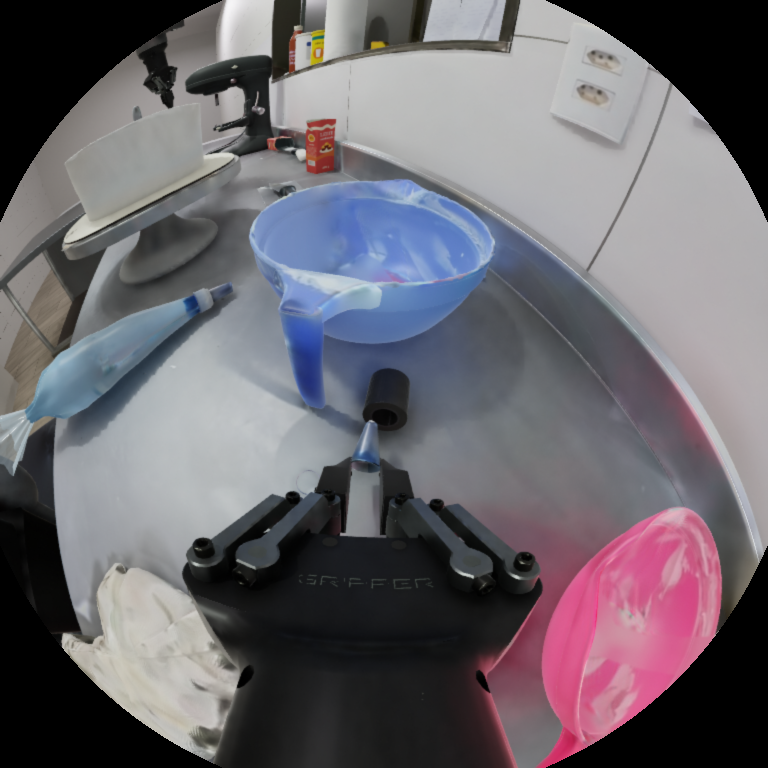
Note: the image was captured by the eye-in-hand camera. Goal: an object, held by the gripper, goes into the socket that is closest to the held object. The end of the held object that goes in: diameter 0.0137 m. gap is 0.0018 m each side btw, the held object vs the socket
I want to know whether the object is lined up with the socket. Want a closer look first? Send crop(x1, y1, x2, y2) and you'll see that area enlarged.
crop(290, 350, 430, 490)
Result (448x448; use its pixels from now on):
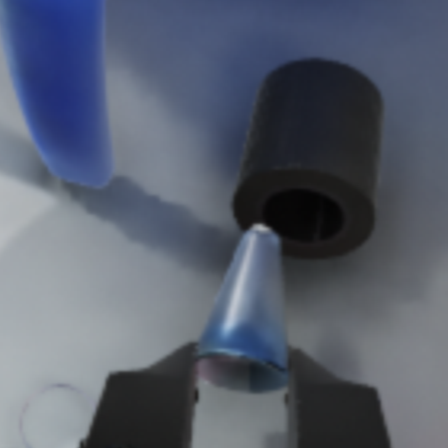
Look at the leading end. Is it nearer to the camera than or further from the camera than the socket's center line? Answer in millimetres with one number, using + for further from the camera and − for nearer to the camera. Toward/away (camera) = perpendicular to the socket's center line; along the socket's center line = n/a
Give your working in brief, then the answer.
Leading end at (263, 229), socket at (303, 216)
Gap along the axis ≈ 10.5 mm
Pushed straight in, it lands at (270, 188)
Its miss has a component of 21.6 px nearer to the camera
Scale that way ≈ 3.13 px/mm
Offset = 21.6 / 3.13 = 6.9 mm
Answer: -6.9
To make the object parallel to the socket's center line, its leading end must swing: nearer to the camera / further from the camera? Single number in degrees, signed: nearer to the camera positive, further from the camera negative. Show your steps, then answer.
Leading end at (263, 229)
30 mm back along its center line: (239, 371)
If it were straight, that would be at (238, 360)
The difference has a component of 11.6 px further from the camera
At about 2.74 px/mm, that's 11.6 / 2.74 = 4.2 mm
Its tail end leans asin(4.2 / 30) = 8° that way, so its leading end points nearer to the camera
Answer: -8
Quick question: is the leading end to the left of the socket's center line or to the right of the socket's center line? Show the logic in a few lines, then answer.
Leading end at (263, 229), socket at (303, 216)
Gap along the axis ≈ 10.5 mm
Pushed straight in, it lands at (270, 188)
Its miss has a component of 36.4 px to the left
Scale that way ≈ 4.88 px/mm
Offset = 36.4 / 4.88 = 7.5 mm
Answer: Left
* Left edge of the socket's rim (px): (262, 209)
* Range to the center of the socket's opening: 19.1 cm
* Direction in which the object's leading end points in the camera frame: [0.12, -0.78, 0.61]
